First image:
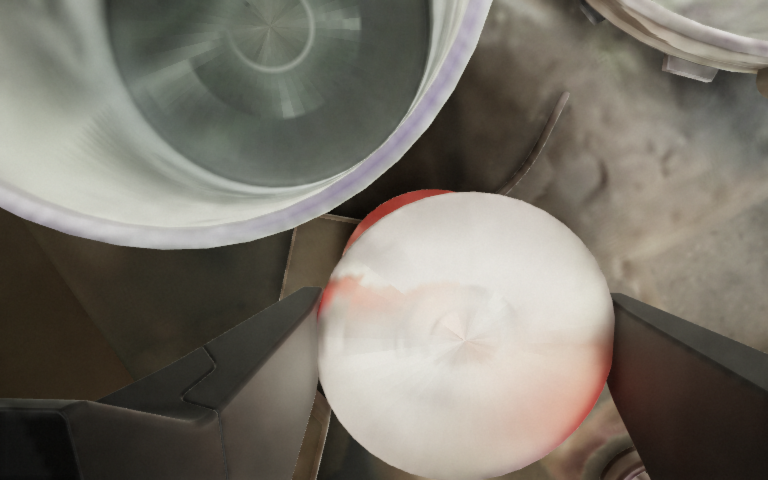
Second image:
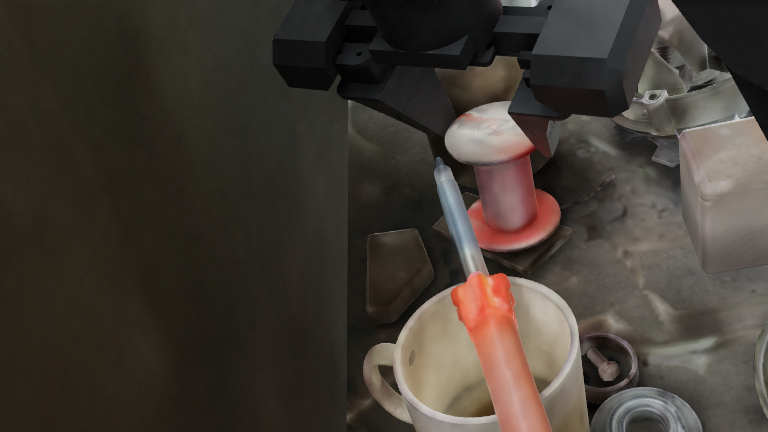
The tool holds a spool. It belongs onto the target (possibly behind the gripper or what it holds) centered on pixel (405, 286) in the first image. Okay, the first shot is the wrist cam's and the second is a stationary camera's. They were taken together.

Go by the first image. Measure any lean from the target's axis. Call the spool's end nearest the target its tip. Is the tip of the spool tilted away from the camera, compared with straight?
Yes
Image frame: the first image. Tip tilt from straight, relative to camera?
4.5° away from the camera.
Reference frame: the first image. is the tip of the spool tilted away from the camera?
yes
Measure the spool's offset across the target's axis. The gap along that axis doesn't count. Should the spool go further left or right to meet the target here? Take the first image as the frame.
left
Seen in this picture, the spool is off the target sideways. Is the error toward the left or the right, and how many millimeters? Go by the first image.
Toward the right, 8 mm
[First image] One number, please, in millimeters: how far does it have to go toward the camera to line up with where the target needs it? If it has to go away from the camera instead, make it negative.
-1 mm
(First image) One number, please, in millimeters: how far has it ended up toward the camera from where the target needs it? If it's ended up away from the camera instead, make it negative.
+1 mm
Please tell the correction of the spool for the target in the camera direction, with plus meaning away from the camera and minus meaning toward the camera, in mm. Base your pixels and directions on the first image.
+1 mm
